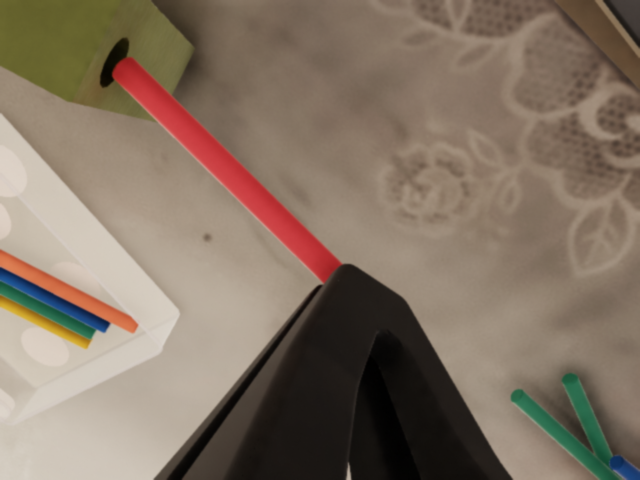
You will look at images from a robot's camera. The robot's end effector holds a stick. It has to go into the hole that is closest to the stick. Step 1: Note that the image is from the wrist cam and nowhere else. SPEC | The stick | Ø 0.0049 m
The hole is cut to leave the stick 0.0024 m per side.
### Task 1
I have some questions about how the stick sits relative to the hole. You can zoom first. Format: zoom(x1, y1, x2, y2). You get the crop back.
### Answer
zoom(60, 0, 300, 240)
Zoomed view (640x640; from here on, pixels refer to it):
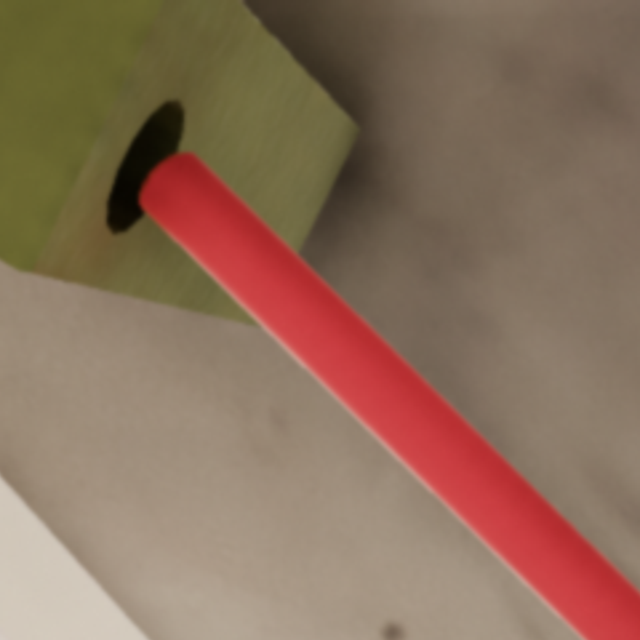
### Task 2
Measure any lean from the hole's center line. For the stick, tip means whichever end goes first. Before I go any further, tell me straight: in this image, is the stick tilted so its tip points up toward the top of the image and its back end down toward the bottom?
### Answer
Yes
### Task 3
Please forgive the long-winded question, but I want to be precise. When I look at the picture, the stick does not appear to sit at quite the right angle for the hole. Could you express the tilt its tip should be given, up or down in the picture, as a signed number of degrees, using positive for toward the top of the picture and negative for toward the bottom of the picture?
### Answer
-16°
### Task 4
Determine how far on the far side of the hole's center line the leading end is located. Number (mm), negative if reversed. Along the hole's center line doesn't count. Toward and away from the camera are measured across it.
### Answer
-0.4
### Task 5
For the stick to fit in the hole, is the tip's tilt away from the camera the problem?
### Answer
Yes
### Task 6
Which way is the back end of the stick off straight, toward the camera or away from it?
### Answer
Toward the camera, by 4°.
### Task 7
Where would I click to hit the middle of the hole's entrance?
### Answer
(146, 167)
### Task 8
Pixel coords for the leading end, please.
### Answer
(163, 175)
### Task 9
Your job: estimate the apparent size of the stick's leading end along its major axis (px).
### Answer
75 px
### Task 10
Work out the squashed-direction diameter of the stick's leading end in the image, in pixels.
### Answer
28 px
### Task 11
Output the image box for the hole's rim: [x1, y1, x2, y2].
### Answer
[106, 100, 184, 234]
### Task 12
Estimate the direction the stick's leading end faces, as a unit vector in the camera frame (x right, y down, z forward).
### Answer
[-0.71, -0.70, -0.05]
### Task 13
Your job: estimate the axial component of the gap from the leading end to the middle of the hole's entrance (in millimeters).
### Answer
1.3 mm
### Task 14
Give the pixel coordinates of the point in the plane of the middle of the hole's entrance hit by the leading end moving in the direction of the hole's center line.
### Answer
(144, 165)
